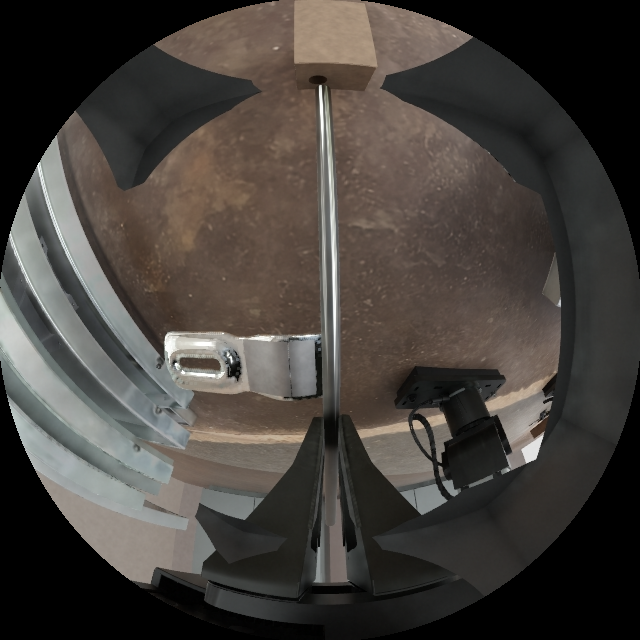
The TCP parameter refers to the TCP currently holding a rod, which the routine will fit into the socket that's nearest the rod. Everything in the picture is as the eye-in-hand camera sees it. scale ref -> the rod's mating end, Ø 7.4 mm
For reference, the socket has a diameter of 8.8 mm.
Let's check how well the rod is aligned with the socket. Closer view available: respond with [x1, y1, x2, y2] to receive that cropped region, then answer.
[280, 30, 380, 130]
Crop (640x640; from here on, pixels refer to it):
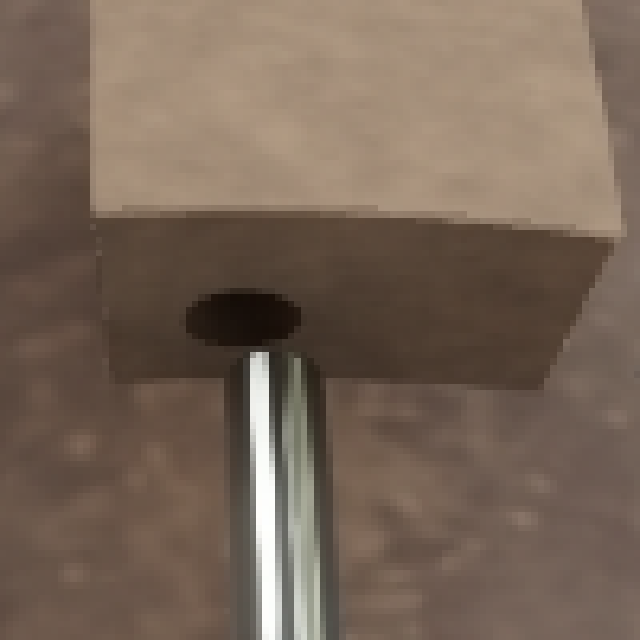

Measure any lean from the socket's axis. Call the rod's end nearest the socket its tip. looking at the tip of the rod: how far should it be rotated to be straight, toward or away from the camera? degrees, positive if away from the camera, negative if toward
-15°

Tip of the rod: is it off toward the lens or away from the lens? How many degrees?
Away from the lens, 15°

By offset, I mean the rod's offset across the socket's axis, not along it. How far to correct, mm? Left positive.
2.1 mm

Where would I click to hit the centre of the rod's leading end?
(273, 373)

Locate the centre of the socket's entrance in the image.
(242, 319)

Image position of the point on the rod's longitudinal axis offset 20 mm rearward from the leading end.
(282, 542)

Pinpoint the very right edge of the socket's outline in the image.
(302, 317)

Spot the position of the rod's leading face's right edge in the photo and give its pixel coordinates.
(323, 372)

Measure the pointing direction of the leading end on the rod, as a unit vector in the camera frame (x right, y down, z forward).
[-0.03, -0.98, -0.19]

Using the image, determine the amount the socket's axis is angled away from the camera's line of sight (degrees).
54°

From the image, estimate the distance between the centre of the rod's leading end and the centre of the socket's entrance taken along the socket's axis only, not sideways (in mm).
4.9 mm

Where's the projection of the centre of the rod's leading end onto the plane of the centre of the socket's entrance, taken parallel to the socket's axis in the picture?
(270, 328)
